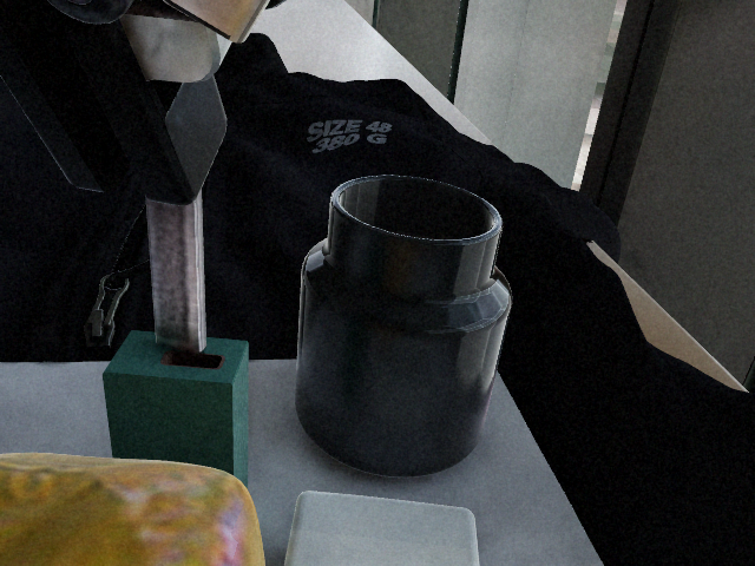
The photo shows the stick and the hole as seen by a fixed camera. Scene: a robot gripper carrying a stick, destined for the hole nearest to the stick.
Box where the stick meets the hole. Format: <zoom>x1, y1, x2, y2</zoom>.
<zoom>60, 120, 320, 380</zoom>
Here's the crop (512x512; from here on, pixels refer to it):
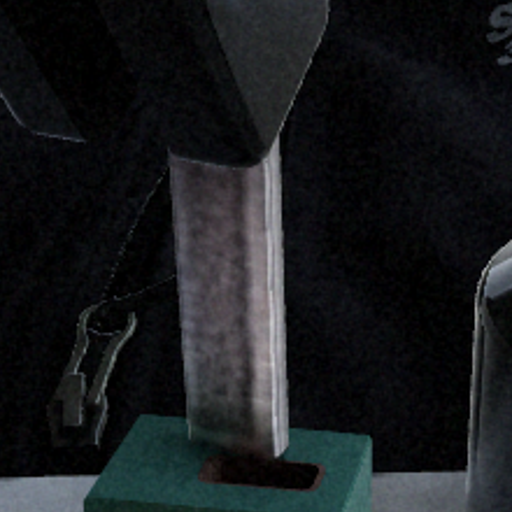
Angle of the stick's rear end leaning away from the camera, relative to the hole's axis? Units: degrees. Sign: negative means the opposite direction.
1
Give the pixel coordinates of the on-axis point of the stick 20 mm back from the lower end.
(231,284)
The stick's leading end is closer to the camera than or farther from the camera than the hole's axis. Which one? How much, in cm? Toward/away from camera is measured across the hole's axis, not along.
0.50 cm farther
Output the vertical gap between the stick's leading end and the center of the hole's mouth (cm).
0.01
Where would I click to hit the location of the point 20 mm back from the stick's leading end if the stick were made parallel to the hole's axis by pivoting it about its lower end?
(230,285)
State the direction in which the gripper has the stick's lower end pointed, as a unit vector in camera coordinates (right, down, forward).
[-0.09, 0.88, 0.46]
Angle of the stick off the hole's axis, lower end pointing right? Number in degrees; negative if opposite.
0
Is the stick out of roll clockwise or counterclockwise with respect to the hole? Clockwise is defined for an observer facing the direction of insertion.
clockwise
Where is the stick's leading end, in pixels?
(239,447)
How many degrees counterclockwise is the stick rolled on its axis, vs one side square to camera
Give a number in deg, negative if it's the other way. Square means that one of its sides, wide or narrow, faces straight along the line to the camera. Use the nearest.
-29
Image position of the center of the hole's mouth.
(262,472)
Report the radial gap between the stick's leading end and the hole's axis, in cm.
0.55
